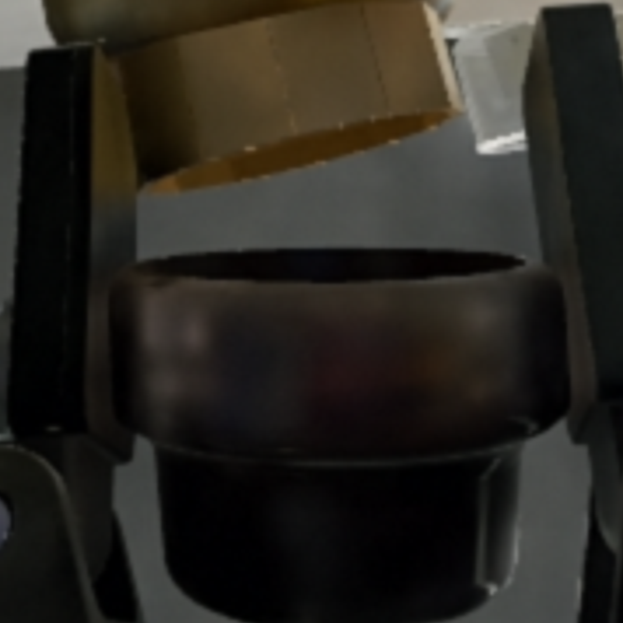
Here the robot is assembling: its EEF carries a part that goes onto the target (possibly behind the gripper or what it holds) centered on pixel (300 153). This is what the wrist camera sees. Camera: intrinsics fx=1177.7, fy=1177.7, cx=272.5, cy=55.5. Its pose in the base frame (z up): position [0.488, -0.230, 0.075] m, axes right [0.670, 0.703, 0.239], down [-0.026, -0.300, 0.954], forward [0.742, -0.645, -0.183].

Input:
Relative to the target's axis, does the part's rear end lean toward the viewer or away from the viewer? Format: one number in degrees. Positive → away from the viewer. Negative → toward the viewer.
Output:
5
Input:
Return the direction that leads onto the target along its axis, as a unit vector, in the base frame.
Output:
[0.00, 0.00, -1.00]
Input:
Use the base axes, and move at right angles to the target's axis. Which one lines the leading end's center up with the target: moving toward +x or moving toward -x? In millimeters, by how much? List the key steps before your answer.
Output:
Move to the right ≈ -0.4 mm, along [0.65, 0.76, 0.00]
Move away from the viewer ≈ 14.6 mm, along [0.76, -0.65, 0.00]
x: -0.4 × 0.65 + 14.6 × 0.76 = 10.8 mm
Final answer: +x, 10.8 mm
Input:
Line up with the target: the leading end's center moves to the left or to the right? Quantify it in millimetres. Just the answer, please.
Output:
left, 0.4 mm
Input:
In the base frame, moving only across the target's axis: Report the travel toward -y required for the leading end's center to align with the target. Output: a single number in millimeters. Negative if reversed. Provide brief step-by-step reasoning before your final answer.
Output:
Move to the right ≈ -0.4 mm, along [0.65, 0.76, 0.00]
Move away from the viewer ≈ 14.6 mm, along [0.76, -0.65, 0.00]
y: -0.4 × 0.76 + 14.6 × -0.65 = -9.8 mm
Final answer: 9.8
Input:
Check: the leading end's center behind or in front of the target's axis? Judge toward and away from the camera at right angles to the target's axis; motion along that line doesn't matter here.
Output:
in front
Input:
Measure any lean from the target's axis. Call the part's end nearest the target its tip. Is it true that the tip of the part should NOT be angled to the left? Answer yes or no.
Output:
no
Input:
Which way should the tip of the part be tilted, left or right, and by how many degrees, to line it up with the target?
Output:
Left, 13 degrees
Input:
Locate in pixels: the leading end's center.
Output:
[331, 260]
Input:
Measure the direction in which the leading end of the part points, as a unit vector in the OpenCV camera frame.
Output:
[-0.01, -1.00, 0.08]
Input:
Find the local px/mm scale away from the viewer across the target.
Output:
0.8
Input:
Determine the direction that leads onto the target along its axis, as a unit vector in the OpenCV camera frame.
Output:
[-0.24, -0.95, 0.18]
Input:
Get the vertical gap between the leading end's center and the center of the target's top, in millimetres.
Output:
12.8 mm
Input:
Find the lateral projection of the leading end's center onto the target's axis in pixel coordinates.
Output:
[328, 262]
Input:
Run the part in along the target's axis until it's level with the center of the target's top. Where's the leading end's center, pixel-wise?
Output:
[301, 139]
